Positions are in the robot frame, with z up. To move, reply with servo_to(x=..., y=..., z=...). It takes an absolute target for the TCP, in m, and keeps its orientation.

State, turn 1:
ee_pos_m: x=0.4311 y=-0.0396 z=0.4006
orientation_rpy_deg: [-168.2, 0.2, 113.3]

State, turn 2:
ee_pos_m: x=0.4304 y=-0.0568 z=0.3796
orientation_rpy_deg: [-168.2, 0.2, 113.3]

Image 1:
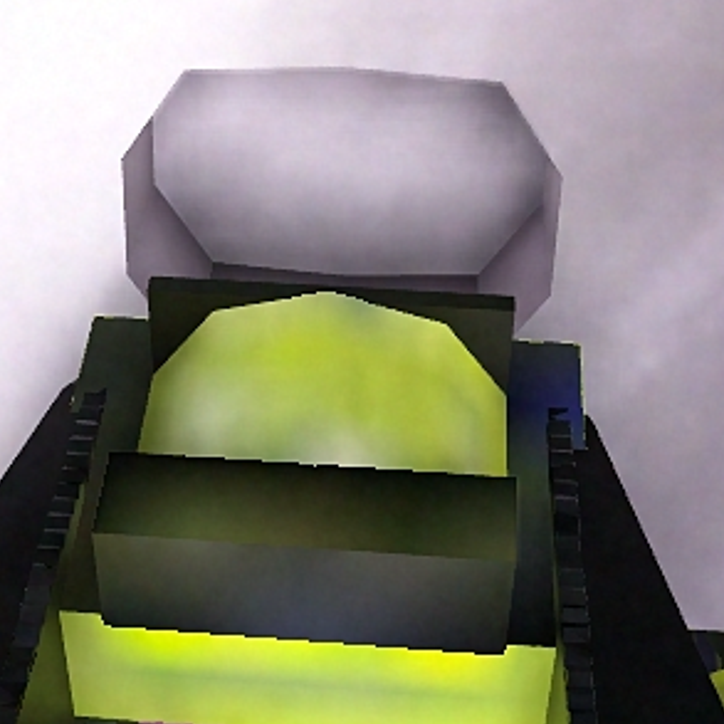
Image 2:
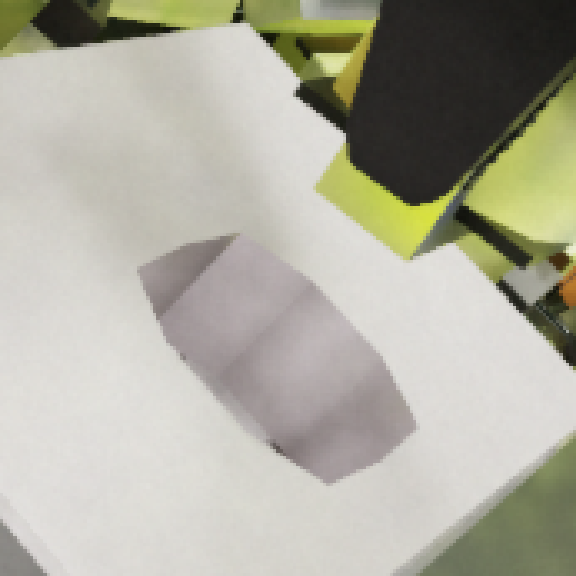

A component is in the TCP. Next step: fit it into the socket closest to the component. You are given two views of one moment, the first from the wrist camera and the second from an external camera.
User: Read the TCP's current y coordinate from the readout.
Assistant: -0.0568 m
